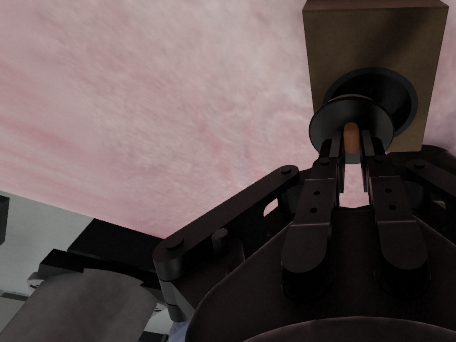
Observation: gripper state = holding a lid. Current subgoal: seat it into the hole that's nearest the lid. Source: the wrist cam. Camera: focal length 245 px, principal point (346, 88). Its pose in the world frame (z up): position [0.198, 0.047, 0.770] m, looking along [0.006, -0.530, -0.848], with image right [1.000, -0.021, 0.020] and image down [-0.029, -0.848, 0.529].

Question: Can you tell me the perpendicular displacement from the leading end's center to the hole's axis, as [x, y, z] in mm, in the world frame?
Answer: [14.1, 8.2, 0.0]

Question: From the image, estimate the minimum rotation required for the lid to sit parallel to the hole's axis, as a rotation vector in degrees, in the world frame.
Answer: [2, 1, 0]

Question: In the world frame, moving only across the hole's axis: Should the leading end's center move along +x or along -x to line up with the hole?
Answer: +x

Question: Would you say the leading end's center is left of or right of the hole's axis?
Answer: Left

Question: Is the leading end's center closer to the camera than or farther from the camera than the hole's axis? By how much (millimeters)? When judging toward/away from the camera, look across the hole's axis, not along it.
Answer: 6.7 mm farther

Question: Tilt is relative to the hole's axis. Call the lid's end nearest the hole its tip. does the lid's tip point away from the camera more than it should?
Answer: yes

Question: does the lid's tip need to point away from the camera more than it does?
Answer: no
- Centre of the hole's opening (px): (370, 109)
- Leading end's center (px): (351, 122)
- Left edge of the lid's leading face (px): (318, 125)
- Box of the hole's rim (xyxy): [328, 73, 411, 140]
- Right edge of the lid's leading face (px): (384, 118)
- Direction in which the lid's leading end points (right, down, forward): [-0.01, -0.50, 0.86]
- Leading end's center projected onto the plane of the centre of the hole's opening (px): (350, 119)
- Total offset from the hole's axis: 16.3 mm
